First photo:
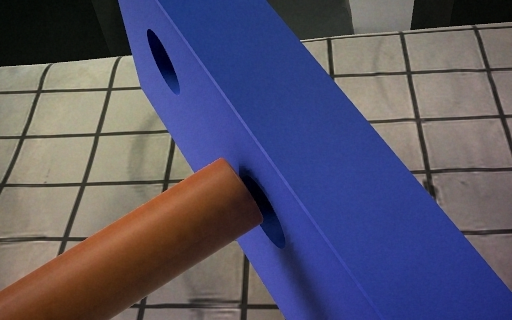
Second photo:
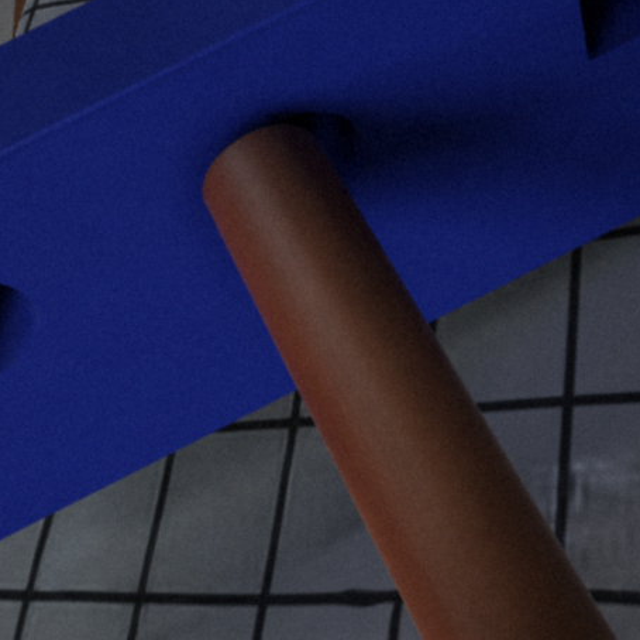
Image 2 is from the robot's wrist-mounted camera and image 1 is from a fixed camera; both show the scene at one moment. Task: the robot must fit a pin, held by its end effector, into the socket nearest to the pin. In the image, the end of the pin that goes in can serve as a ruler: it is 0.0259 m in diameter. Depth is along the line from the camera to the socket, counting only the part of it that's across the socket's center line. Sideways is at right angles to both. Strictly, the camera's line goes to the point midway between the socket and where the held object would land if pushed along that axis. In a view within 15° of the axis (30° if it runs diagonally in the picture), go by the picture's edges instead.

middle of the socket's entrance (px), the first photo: (263, 212)
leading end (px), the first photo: (243, 188)
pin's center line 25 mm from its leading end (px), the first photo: (179, 228)
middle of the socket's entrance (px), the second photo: (300, 167)
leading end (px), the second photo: (260, 170)
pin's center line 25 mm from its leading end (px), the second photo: (310, 260)
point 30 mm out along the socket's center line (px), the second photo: (354, 262)
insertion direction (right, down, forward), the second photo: [-0.34, -0.64, 0.69]
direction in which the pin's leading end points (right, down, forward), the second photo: [-0.40, -0.71, 0.58]
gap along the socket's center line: 0.30 cm
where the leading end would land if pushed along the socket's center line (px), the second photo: (256, 161)
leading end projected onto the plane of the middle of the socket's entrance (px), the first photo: (251, 184)

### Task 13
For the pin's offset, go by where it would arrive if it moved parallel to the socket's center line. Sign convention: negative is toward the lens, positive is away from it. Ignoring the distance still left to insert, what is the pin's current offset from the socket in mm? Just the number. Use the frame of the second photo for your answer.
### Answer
-7.6

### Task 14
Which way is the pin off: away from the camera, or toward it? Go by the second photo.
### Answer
toward

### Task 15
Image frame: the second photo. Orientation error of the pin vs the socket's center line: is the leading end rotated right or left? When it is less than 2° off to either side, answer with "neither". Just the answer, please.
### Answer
neither

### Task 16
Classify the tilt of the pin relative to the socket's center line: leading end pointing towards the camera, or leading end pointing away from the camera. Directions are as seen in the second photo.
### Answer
towards

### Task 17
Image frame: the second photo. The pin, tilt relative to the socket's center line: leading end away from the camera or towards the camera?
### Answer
towards

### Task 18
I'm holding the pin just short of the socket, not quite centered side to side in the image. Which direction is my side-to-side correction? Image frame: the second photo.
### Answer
Rightward.

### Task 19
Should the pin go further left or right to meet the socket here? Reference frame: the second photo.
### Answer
right
